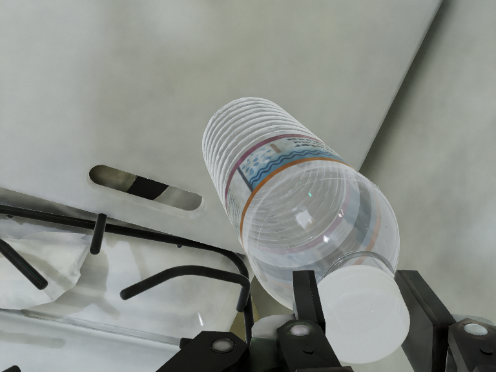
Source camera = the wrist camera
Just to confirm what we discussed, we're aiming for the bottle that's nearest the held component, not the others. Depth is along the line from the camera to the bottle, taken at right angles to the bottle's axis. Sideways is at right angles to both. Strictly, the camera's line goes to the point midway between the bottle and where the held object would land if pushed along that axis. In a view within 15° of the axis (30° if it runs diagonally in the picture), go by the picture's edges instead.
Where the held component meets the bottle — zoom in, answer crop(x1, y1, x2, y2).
crop(210, 150, 430, 370)
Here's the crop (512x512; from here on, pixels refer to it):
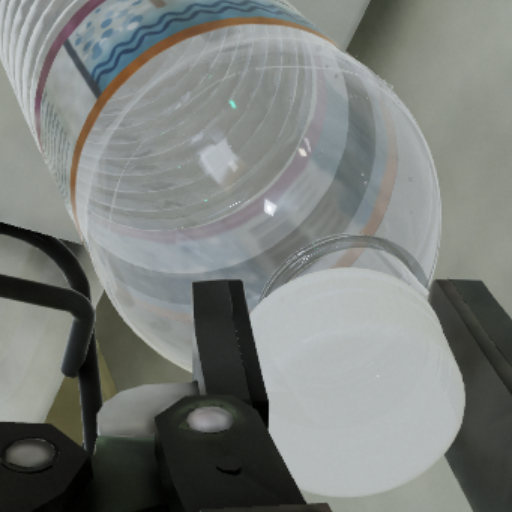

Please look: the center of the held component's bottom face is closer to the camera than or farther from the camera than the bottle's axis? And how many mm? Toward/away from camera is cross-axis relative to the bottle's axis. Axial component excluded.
9.5 mm closer

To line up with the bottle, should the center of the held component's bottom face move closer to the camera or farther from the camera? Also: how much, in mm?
9.5 mm farther

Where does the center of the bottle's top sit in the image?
x=346, y=321

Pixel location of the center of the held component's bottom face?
x=337, y=356

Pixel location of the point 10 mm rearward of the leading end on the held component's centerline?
x=353, y=405

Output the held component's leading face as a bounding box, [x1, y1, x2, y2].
[232, 267, 442, 440]

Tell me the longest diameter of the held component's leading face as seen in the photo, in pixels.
213

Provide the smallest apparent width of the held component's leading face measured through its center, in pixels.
169

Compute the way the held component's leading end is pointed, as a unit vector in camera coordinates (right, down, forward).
[-0.02, -0.41, 0.91]

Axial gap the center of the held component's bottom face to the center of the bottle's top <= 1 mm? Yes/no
no

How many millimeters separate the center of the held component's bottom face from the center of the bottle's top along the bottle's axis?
15.5 mm

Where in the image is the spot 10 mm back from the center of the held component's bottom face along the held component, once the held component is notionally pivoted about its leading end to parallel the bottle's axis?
x=369, y=401

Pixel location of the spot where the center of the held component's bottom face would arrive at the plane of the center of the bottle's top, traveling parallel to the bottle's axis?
x=294, y=296
